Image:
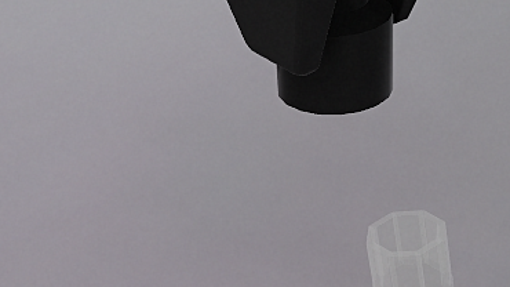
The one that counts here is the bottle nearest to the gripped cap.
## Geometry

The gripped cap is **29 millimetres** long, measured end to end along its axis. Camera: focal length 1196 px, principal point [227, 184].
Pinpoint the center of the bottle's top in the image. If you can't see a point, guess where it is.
[405, 232]
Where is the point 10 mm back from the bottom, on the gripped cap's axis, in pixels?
[332, 30]
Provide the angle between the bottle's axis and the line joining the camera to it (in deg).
55
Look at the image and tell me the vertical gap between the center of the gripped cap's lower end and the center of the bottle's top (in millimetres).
29
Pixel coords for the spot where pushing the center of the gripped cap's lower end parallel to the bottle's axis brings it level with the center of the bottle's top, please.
[357, 237]
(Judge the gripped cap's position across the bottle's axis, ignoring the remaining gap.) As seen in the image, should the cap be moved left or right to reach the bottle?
Right
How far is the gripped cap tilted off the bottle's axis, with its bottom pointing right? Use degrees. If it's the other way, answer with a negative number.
-6
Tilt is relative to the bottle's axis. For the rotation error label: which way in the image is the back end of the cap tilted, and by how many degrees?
Right, 6°
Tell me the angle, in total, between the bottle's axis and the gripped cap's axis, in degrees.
6
